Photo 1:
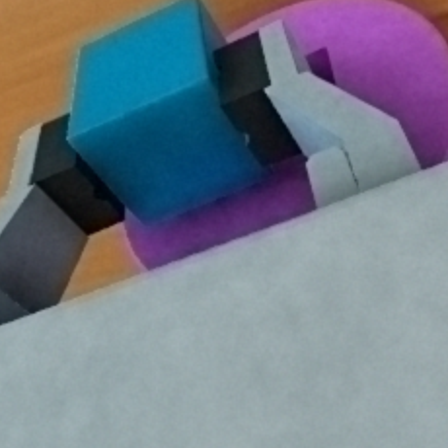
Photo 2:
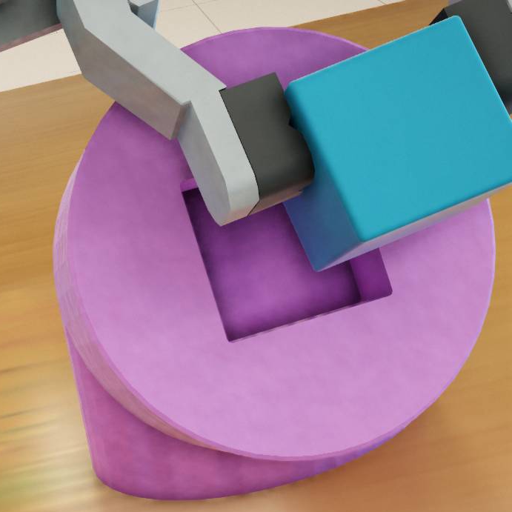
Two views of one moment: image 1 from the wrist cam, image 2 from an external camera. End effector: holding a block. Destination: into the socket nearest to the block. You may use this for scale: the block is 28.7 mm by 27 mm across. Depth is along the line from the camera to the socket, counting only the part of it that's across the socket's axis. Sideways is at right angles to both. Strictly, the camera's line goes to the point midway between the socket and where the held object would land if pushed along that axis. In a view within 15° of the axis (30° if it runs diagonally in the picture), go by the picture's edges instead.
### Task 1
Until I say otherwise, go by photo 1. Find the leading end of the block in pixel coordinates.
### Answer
(202, 151)

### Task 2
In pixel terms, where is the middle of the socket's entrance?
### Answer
(269, 118)

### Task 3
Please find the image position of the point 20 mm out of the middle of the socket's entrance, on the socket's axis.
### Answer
(222, 55)

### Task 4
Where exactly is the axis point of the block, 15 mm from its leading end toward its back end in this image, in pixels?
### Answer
(169, 105)

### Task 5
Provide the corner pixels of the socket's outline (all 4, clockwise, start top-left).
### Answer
(208, 99), (326, 46), (350, 143), (204, 201)

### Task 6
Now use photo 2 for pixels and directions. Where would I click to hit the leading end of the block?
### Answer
(356, 175)

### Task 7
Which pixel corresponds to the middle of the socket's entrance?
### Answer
(286, 238)

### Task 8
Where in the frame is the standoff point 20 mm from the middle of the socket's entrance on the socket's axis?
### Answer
(328, 219)

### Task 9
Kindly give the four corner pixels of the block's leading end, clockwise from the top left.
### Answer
(252, 138), (397, 79), (462, 213), (314, 274)

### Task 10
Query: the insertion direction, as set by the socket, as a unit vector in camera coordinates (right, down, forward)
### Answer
[-0.08, 0.10, 0.99]

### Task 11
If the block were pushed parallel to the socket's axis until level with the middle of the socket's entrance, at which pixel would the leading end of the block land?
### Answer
(345, 181)

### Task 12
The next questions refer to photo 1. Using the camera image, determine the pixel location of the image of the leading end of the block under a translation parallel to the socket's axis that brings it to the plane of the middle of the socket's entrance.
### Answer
(214, 166)

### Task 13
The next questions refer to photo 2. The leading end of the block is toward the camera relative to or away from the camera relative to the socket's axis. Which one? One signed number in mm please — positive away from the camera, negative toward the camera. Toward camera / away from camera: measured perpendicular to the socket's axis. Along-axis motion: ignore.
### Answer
15.0

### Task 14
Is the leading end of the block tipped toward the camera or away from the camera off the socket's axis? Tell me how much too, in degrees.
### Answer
Away, 5°

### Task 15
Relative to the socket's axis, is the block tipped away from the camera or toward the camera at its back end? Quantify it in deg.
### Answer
Toward, 5°

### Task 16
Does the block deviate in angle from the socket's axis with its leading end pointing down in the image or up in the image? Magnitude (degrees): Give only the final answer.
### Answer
Down, 5°

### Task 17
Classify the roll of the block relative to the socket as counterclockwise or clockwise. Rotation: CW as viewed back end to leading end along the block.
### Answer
Counterclockwise

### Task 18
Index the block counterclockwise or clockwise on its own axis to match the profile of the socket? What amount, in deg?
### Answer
Clockwise, 6°

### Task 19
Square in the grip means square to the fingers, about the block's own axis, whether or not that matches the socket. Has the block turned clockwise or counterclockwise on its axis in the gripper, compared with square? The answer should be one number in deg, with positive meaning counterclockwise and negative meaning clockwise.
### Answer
1

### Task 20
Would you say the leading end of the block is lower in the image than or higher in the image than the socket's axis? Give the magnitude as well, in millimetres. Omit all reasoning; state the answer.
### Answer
Higher, 4.5 mm

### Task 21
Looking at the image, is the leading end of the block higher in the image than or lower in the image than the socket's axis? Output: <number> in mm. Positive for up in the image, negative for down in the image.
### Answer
4.5
